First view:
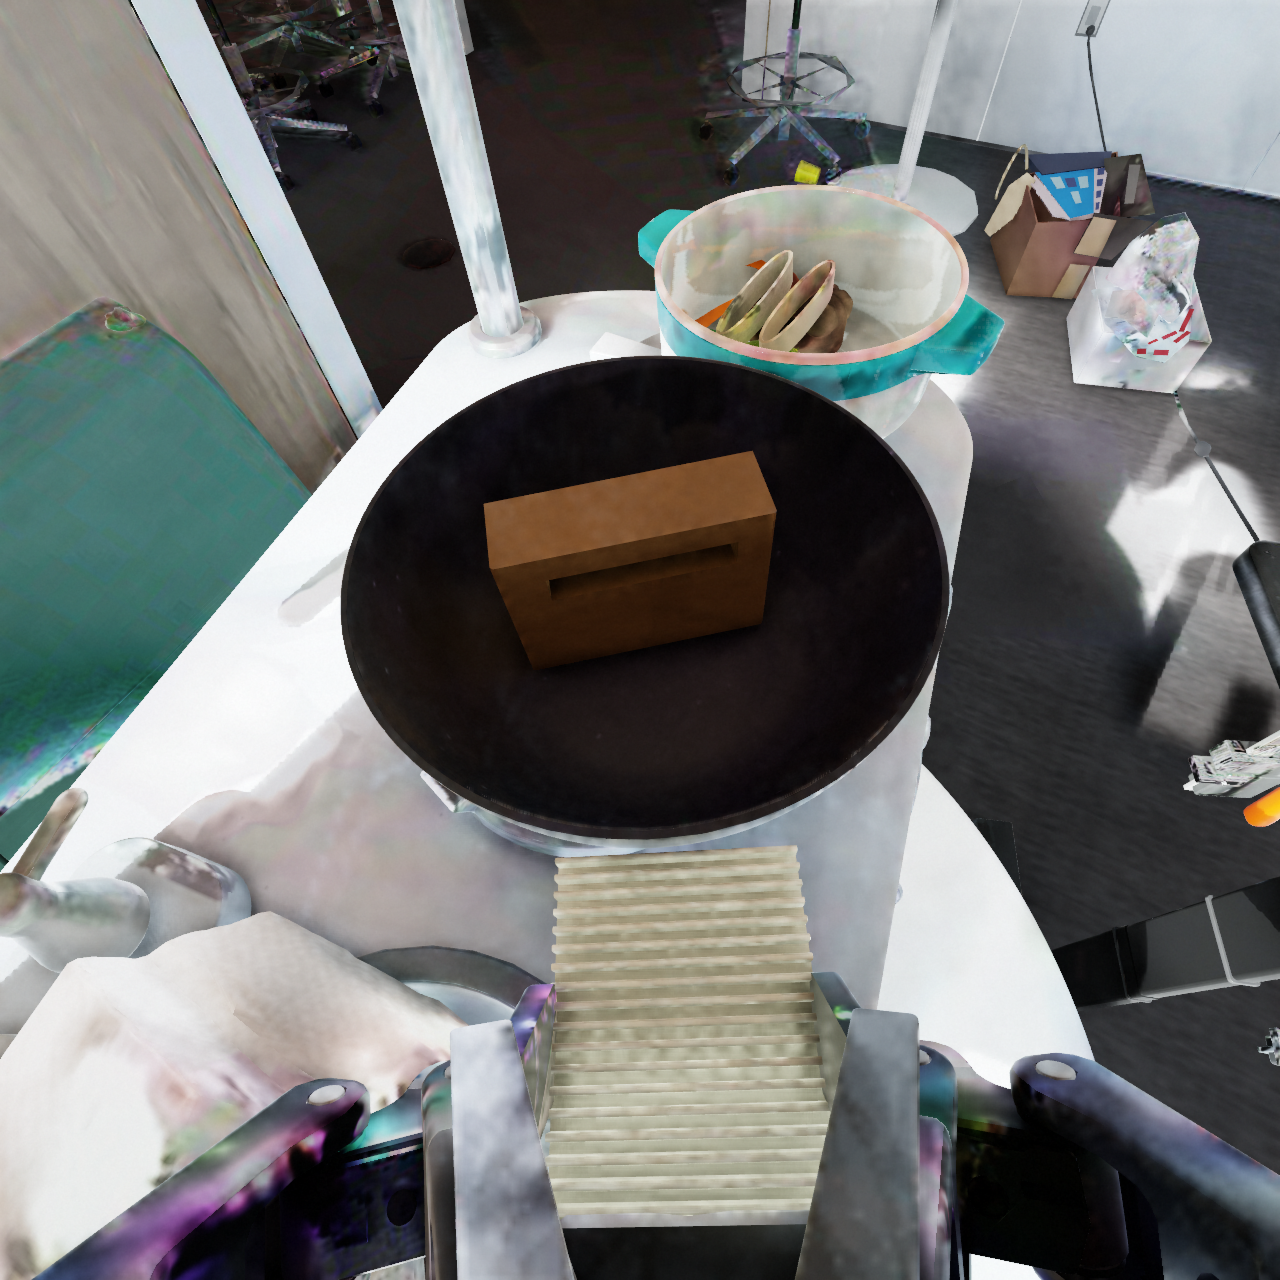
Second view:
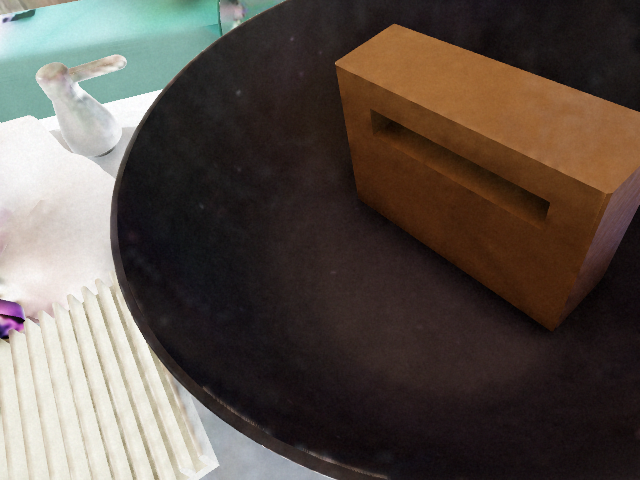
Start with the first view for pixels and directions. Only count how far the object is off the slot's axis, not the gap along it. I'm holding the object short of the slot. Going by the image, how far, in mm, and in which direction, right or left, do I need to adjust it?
9.0 mm, right
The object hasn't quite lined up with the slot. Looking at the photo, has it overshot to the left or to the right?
It has overshot to the left.
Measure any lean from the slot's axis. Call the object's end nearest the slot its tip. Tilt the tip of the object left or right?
Left
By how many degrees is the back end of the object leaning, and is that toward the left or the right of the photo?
9°, toward the left.
